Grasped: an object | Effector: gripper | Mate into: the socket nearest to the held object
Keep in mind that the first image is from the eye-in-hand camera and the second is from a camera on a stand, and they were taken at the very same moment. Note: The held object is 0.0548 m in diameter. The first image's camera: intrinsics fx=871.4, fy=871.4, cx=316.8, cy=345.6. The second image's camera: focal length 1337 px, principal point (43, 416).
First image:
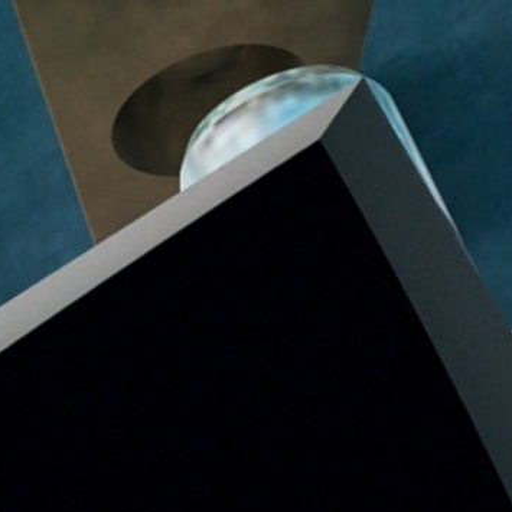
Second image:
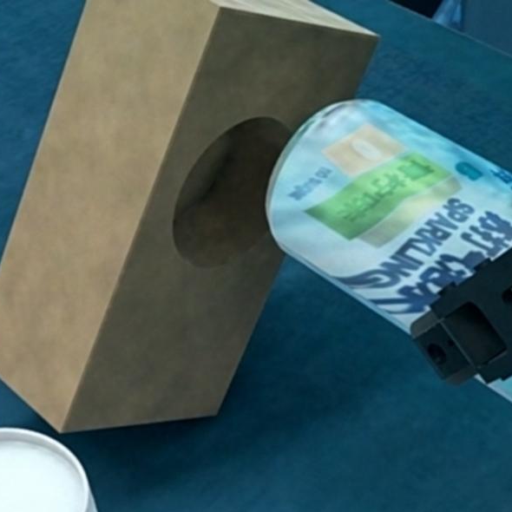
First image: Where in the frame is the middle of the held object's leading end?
(278, 130)
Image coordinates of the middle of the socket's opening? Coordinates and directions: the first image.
(214, 116)
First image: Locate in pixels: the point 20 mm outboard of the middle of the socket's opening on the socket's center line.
(239, 180)
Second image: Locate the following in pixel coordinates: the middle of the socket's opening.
(236, 194)
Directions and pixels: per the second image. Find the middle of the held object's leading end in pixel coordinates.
(318, 170)
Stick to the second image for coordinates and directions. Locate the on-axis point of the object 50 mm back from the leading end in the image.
(438, 242)
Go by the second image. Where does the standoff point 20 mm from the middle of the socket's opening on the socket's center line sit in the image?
(277, 221)
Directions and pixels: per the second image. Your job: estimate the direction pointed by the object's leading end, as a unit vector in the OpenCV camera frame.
[-0.60, -0.54, 0.58]
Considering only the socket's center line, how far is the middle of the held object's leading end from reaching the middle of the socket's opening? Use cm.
2.00 cm
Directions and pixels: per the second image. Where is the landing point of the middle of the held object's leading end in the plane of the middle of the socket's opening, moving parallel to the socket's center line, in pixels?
(275, 144)
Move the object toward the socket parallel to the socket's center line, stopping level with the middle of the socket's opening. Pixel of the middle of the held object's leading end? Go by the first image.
(250, 63)
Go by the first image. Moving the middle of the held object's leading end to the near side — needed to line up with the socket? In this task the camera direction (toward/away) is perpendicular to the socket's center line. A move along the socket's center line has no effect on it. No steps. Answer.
No
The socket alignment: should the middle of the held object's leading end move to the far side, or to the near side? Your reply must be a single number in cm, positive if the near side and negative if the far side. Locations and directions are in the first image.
-1.58
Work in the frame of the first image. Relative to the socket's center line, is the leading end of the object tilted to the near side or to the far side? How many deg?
Near side, 1 degree
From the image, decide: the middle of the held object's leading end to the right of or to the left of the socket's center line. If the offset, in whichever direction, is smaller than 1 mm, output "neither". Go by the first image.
Right
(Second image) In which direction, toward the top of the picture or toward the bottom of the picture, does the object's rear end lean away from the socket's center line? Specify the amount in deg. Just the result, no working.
0 degrees
